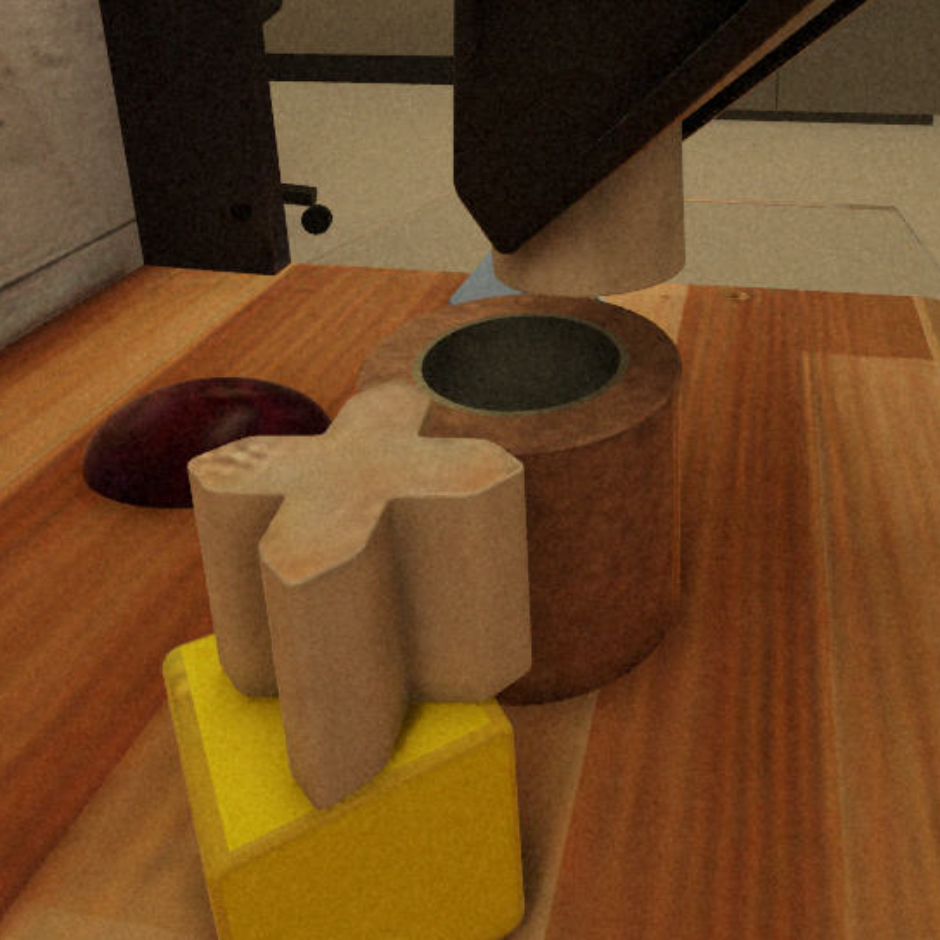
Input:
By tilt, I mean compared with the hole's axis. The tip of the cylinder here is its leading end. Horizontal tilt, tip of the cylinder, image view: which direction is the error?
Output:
Right

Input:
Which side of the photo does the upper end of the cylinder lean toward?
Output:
The left.

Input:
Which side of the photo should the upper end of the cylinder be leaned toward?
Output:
The right.

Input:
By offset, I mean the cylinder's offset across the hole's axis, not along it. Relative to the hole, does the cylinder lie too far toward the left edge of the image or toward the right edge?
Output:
It lies too far toward the right edge.

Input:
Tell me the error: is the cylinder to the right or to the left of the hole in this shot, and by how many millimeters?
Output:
To the right, 10.6 millimeters

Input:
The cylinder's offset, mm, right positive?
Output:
10.6 mm

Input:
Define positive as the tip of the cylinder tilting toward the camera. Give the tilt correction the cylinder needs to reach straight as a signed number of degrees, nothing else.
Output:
-5

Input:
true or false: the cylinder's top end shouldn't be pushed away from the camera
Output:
true

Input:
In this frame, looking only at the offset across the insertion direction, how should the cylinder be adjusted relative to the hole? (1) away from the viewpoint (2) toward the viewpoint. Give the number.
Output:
2

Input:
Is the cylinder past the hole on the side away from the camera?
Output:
Yes
